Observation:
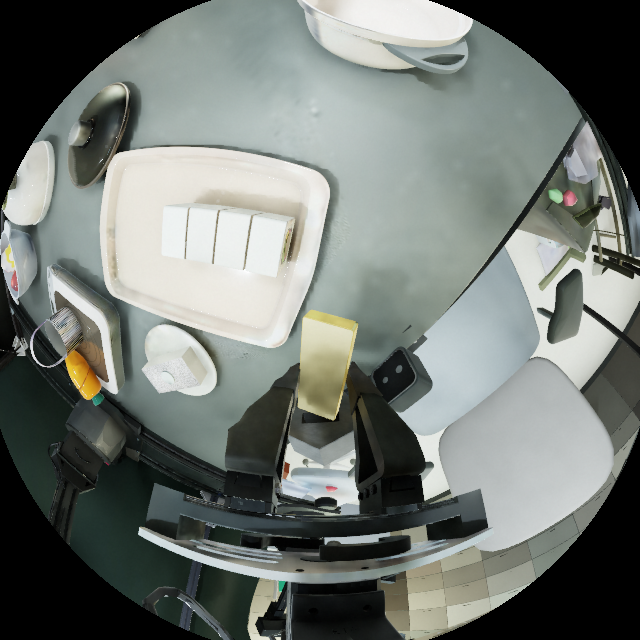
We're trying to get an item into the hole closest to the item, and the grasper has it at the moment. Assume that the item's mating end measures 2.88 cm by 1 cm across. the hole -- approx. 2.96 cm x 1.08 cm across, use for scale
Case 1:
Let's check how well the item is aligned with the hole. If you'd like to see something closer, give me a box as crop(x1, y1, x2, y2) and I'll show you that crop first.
crop(230, 300, 380, 450)
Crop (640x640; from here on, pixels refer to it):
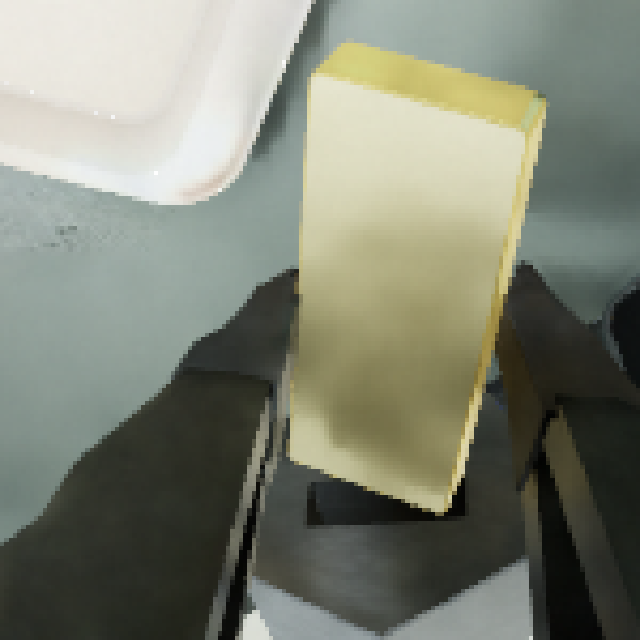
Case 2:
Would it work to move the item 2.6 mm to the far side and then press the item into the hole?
Not yet. Tilt the item's back end 13.7 deg left and 4.8 deg to the far side, pivoting on its leading end. Twist it 19.1 deg counterclockwise, as seen from its back end. Then make that move, and push it straight in.
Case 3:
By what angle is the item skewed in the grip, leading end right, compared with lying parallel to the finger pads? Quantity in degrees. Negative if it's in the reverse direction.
0.5
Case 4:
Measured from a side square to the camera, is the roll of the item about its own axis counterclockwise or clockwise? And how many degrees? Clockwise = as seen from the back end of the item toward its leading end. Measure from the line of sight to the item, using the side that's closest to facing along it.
14.9 deg clockwise
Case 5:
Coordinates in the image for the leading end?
[375, 467]
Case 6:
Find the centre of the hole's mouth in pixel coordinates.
[385, 500]
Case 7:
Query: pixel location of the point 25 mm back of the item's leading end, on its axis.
[389, 371]
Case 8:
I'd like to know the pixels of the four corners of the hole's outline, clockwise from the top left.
[309, 482], [465, 471], [466, 517], [304, 527]
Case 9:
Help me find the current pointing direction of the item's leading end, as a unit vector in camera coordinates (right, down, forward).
[-0.09, 0.86, 0.50]
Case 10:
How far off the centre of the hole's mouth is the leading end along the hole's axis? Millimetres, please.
12.9 mm
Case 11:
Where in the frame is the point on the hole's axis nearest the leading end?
[374, 456]
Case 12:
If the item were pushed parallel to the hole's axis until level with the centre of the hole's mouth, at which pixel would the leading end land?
[387, 511]
